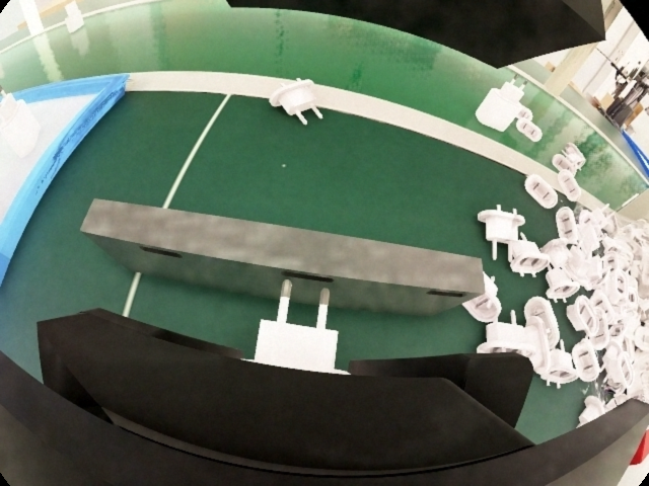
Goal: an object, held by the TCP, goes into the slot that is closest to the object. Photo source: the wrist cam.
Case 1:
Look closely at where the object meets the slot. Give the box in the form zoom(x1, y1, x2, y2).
zoom(250, 260, 390, 400)
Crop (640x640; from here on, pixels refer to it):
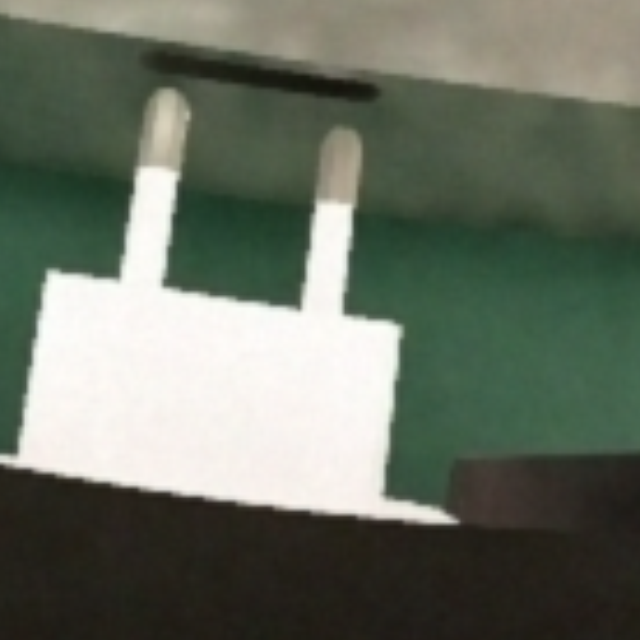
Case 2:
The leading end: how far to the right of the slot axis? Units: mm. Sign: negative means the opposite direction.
+0.4
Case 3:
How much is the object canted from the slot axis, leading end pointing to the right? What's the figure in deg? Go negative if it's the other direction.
+1
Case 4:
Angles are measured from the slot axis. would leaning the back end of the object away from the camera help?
no
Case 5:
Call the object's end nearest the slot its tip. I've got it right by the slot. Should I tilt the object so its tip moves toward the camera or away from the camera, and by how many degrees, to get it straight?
Tip away from the camera, 6°
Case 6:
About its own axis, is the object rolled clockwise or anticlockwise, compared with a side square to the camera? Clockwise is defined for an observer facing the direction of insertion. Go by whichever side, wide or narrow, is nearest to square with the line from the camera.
clockwise
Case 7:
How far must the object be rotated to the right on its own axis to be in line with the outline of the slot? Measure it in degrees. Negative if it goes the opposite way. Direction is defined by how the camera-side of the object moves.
-19
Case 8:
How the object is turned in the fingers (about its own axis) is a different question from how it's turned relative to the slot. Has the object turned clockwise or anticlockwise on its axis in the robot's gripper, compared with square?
clockwise
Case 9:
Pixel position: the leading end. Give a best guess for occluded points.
(259, 111)
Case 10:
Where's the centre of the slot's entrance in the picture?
(259, 77)
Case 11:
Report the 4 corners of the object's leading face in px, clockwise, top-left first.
(146, 89), (160, 83), (369, 130), (349, 135)
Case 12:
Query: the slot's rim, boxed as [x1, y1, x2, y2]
[134, 52, 383, 100]
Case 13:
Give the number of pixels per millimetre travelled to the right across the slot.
10.8
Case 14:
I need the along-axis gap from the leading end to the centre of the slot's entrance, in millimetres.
3.3 mm
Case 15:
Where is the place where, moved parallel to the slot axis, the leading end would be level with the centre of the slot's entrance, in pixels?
(263, 77)
